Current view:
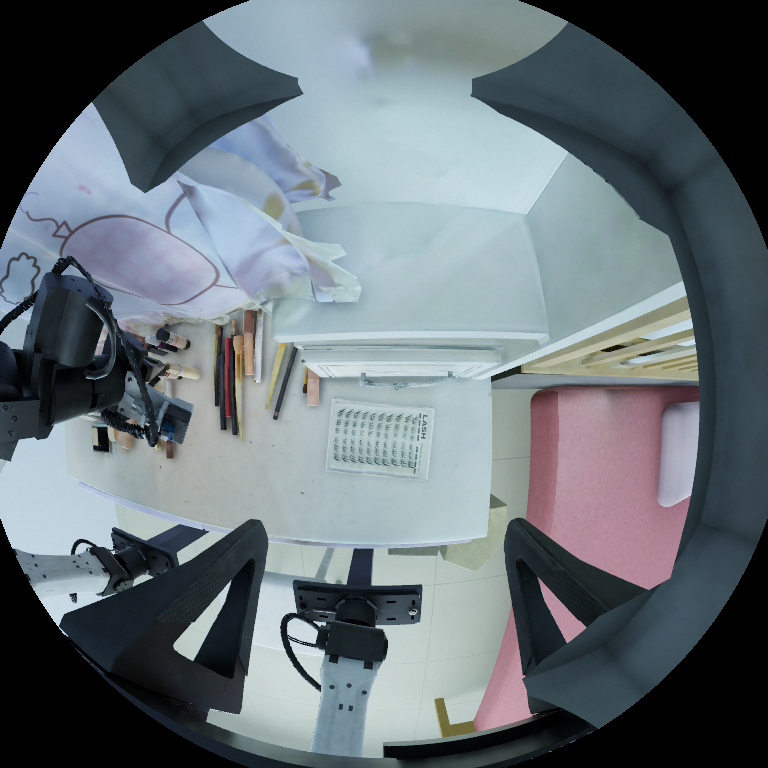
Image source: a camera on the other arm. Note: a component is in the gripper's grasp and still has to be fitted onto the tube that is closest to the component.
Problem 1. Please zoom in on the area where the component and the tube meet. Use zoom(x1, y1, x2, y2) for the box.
zoom(120, 330, 220, 430)
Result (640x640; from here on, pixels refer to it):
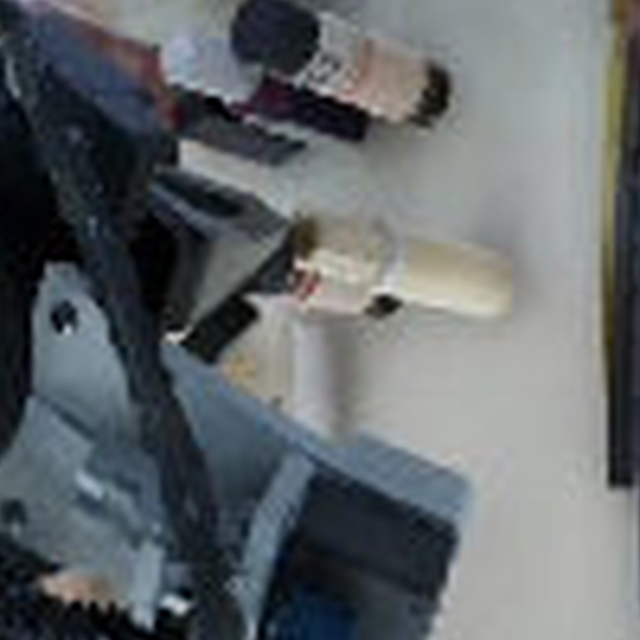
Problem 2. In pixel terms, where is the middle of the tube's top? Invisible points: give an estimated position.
[301, 236]
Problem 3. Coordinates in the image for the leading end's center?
[277, 257]
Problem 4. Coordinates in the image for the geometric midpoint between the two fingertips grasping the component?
[255, 263]
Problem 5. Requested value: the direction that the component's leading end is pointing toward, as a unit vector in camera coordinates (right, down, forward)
[0.19, 0.07, 0.98]
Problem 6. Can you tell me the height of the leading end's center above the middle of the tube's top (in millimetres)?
4.6 mm
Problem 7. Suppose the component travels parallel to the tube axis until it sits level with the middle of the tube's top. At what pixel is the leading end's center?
[290, 260]
